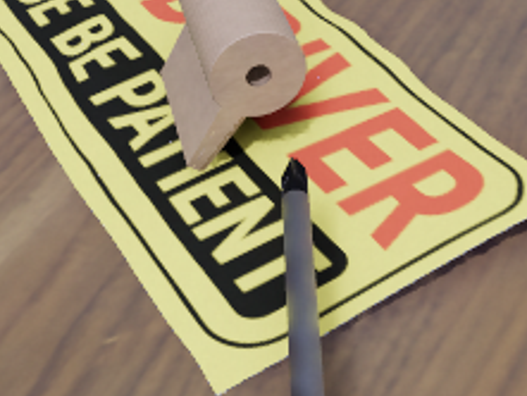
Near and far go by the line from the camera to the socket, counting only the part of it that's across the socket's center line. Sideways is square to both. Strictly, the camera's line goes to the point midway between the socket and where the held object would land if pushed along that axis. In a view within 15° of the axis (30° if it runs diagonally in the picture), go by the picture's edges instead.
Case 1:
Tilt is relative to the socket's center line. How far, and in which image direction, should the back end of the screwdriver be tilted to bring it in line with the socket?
12.4° to the right
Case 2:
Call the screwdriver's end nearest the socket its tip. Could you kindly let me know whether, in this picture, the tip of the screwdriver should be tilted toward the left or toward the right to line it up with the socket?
The tip should be tilted toward the left.
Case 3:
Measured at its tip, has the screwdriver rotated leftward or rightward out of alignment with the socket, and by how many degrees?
Rightward, 12.4°
